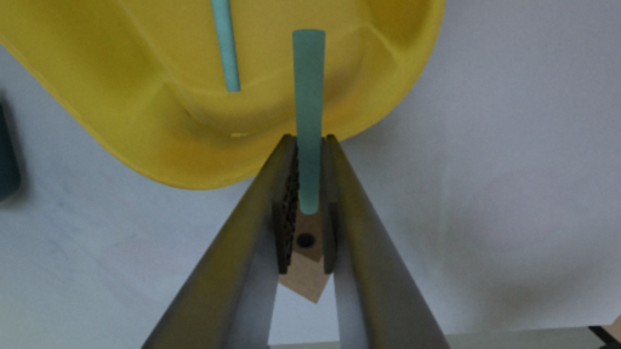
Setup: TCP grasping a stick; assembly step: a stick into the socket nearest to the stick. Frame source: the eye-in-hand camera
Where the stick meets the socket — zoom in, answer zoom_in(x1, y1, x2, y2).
zoom_in(200, 120, 390, 310)
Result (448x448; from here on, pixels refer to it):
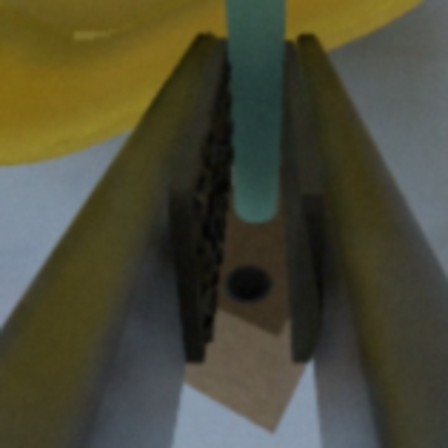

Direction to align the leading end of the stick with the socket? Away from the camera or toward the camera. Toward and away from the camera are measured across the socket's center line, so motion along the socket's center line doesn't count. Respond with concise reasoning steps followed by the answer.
Leading end at (256, 209), socket at (248, 283)
Gap along the axis ≈ 31.6 mm
Pushed straight in, it lands at (254, 312)
Its miss has a component of 28.3 px toward the camera
Scale that way ≈ 3.08 px/mm
Offset = 28.3 / 3.08 = 9.2 mm
Answer: away

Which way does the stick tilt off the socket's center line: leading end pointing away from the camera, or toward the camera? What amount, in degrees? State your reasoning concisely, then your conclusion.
Leading end at (256, 209)
30 mm back along its center line: (256, 81)
If it were straight, that would be at (257, 79)
The difference has a component of 2.1 px toward the camera
At about 1.99 px/mm, that's 2.1 / 1.99 = 1.1 mm
Its tail end leans asin(1.1 / 30) = 2° that way, so its leading end points away from the camera
Answer: away, 2°
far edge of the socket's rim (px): (248, 268)
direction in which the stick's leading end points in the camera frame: [0.00, 0.87, 0.49]
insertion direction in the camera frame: [-0.01, 0.89, 0.46]
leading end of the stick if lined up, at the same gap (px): (248, 185)
